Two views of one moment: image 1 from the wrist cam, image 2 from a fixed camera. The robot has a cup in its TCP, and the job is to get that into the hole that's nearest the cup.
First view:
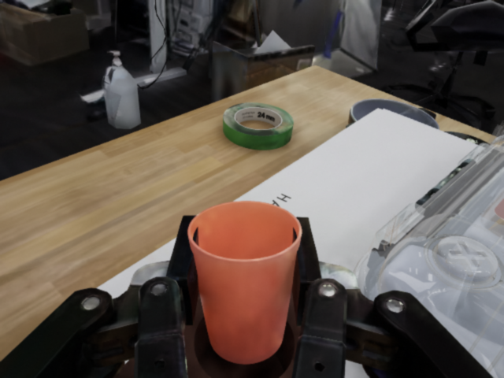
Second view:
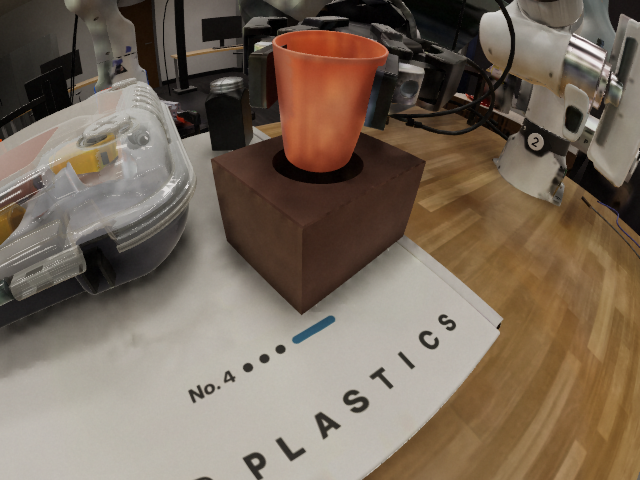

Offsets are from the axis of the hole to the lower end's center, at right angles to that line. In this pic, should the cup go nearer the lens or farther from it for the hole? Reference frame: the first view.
Farther
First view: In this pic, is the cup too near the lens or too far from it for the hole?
Too near
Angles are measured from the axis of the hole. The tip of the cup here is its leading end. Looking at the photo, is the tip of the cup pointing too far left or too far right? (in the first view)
It's pointing too far right.
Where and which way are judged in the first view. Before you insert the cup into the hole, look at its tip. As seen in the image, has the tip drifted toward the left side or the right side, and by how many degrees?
The right side, 6 degrees
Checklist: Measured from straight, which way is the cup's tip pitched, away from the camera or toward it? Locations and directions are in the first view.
The tip is pitched 11° toward the camera.
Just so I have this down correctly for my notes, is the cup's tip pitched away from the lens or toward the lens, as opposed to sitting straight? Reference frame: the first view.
Toward
